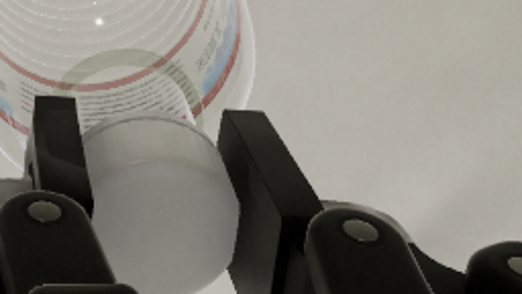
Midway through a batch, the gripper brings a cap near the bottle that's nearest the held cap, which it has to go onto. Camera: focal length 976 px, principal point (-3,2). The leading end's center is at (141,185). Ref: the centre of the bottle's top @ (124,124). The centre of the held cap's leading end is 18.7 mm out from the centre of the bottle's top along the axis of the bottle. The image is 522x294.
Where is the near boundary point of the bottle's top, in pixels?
(106,53)
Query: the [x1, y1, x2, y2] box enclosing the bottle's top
[44, 51, 203, 193]
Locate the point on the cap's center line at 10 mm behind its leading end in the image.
(150,217)
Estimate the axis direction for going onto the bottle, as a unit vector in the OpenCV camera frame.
[0.00, -0.36, 0.93]
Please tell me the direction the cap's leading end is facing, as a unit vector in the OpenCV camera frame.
[-0.01, -0.34, 0.94]
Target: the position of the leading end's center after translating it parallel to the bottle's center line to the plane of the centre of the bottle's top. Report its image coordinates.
(127,132)
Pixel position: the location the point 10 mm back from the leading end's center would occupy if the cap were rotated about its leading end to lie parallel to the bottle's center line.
(150,218)
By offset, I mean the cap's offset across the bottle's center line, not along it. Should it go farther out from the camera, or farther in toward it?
Farther in toward the camera, 1.8 mm.
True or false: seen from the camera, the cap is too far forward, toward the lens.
False
